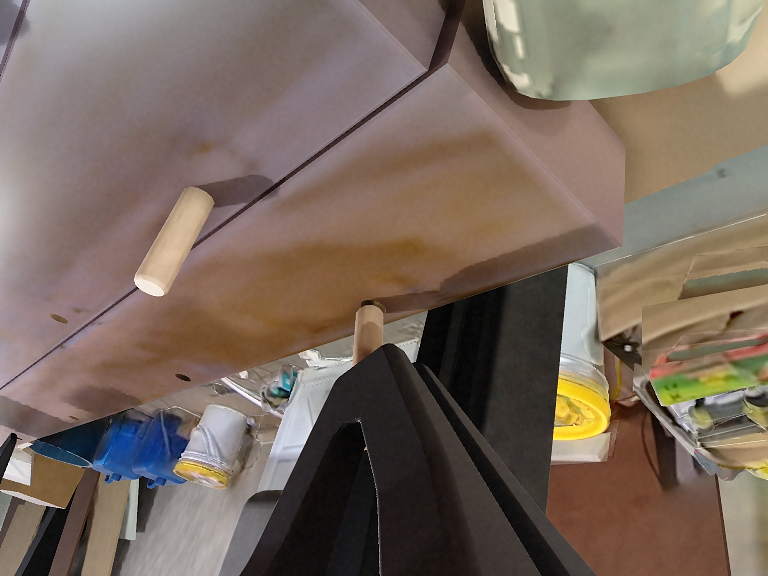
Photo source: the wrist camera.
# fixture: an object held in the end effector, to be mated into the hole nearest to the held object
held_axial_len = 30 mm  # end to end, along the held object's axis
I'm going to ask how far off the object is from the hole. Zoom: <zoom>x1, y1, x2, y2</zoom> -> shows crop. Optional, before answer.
<zoom>310, 270, 410, 370</zoom>
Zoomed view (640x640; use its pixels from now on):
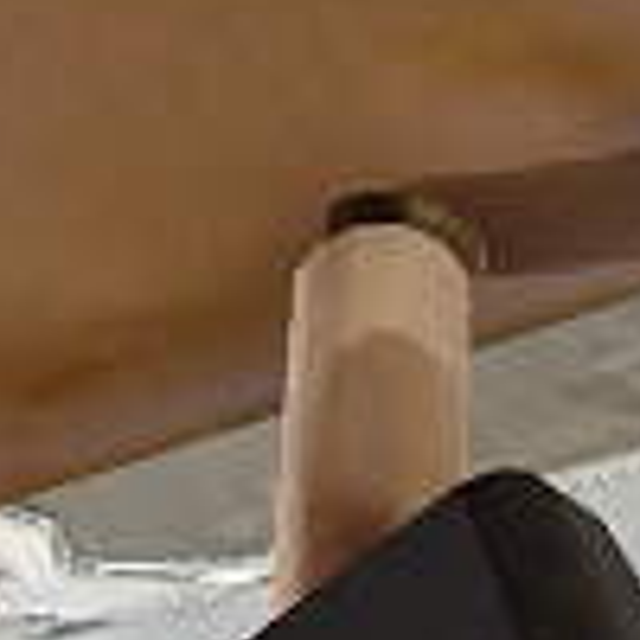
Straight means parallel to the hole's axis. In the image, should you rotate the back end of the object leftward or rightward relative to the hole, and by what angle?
Leftward, 10°
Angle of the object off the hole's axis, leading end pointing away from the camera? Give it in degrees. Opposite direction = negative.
16
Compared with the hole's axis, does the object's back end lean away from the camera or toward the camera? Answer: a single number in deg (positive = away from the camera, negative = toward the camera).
-16
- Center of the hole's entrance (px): (404, 239)
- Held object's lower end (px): (383, 274)
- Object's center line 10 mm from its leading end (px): (371, 515)
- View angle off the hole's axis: 61°
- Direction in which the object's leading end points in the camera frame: [0.02, -0.69, 0.73]
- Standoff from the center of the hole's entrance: 1.7 mm
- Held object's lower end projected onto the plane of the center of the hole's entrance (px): (396, 231)
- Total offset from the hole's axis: 0.5 mm
